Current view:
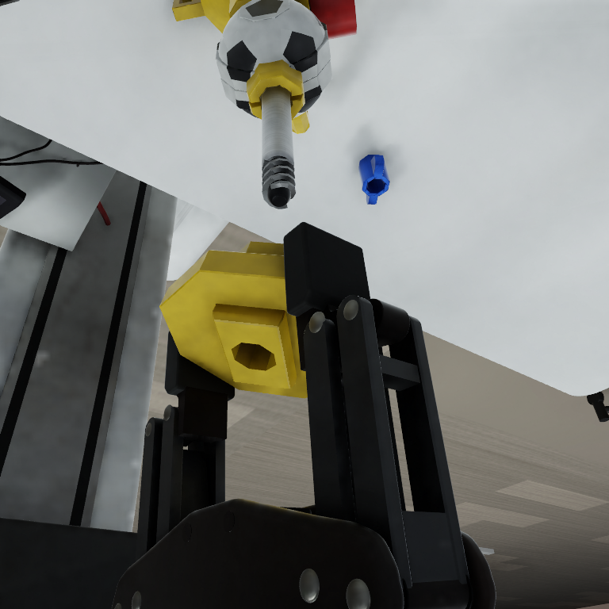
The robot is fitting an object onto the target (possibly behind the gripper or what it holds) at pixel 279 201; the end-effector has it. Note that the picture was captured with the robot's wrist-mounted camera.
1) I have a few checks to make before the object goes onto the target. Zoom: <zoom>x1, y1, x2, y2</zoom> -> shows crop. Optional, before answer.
<zoom>150, 150, 370, 370</zoom>
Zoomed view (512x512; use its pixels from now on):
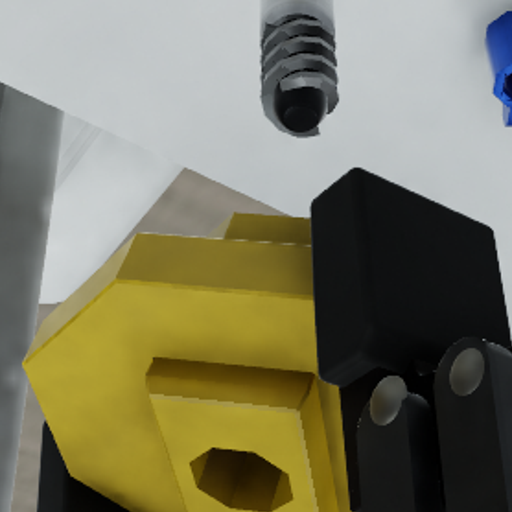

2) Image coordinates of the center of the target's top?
(300, 118)

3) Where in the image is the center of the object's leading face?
(299, 302)

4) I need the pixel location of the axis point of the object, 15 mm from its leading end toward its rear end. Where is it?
(268, 398)

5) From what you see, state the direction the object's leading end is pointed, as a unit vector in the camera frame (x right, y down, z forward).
[0.20, -0.74, 0.64]

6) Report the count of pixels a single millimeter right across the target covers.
7.8

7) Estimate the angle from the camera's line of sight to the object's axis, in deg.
48

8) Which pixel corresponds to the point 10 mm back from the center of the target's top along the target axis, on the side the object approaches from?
(302, 174)

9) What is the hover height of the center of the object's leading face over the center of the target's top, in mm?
25.2

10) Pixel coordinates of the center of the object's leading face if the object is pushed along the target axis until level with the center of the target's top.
(295, 155)

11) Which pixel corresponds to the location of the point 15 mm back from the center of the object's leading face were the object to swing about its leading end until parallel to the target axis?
(302, 406)

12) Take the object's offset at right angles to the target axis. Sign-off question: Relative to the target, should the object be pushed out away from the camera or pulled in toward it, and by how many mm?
In toward the camera, 6.3 mm

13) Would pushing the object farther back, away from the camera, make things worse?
Yes

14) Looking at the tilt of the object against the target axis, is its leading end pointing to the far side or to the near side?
Far side

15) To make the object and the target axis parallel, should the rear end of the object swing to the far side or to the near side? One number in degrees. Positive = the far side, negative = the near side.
4

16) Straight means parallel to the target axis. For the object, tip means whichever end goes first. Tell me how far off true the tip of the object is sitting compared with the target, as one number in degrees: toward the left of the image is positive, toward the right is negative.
-15°

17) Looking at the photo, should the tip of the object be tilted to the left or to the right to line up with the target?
To the left.

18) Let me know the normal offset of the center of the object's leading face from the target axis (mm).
6.3
